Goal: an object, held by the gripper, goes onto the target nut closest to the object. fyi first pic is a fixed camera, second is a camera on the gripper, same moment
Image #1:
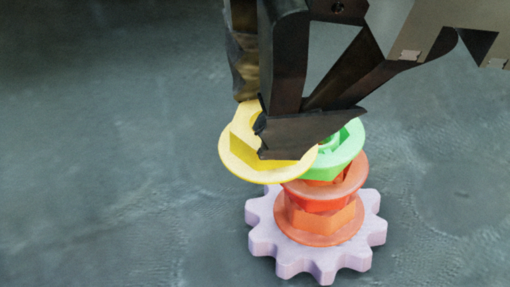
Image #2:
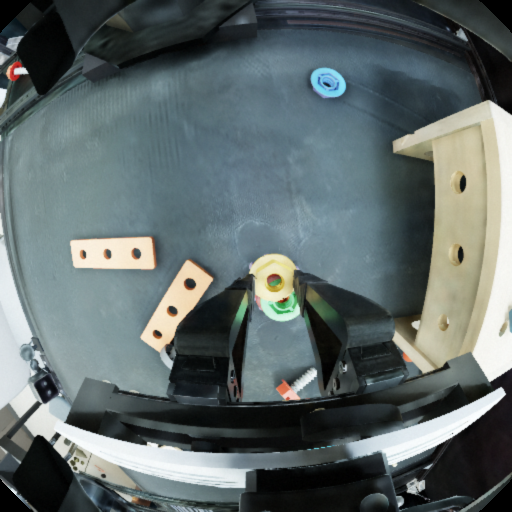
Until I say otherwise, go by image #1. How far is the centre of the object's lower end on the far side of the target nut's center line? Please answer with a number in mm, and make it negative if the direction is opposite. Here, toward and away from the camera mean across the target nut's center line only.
-12.9
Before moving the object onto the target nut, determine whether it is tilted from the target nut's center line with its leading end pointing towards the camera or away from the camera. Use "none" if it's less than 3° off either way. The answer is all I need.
none
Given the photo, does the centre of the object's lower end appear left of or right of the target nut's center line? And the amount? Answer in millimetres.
16.8 mm left
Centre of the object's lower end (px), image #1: (268, 148)
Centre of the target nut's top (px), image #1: (316, 131)
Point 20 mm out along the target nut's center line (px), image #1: (318, 90)
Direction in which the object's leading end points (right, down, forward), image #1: [0.01, 0.69, 0.72]
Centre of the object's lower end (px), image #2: (273, 277)
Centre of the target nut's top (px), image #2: (283, 301)
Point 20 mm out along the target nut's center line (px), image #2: (287, 312)
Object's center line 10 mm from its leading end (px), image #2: (274, 281)
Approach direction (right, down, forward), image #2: [0.00, -0.19, 0.98]
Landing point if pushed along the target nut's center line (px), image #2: (273, 276)
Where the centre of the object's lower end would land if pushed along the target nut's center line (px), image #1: (268, 156)
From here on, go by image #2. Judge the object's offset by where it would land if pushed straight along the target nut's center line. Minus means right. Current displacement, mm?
2.4 mm
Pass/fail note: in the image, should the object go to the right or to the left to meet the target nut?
To the right
